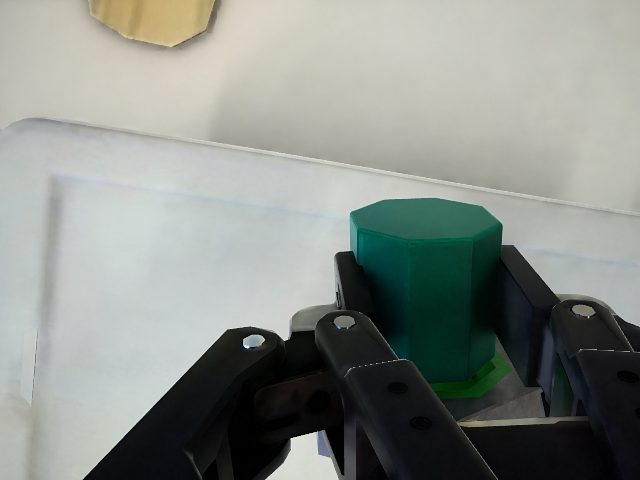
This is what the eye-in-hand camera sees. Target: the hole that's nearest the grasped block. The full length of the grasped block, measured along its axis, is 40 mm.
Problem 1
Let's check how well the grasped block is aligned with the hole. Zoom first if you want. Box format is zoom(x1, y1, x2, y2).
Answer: zoom(270, 160, 590, 480)
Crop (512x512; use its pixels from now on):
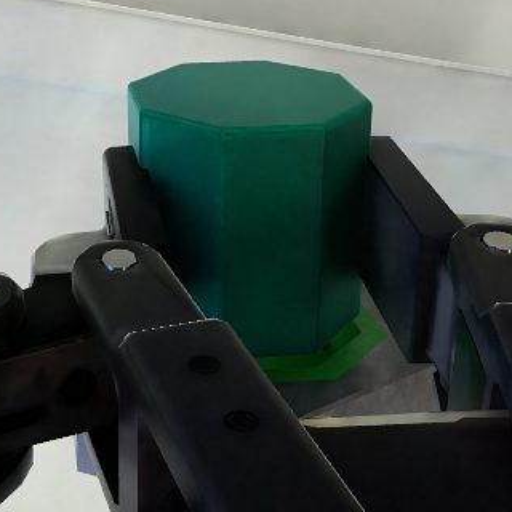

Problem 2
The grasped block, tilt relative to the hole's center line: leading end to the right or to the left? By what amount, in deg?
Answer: 0°

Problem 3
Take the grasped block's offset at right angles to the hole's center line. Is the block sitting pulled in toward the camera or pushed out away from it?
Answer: Pulled in toward the camera, 1.7 mm.

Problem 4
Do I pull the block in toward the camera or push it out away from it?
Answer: Push it out away from the camera, 1.7 mm.

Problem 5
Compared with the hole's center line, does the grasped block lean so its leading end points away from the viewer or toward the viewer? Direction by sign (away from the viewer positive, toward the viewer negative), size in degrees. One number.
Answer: 5

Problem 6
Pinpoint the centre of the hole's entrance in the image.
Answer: [240, 316]

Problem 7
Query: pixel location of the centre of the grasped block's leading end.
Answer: [241, 302]

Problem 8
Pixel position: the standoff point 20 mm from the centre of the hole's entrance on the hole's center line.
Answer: [243, 212]

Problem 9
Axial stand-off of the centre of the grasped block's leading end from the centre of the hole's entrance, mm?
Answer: 3.4 mm

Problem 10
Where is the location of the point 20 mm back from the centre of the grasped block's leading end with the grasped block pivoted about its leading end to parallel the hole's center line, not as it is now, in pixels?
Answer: [244, 196]

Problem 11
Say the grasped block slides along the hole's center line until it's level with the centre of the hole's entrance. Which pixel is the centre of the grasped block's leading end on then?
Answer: [240, 320]
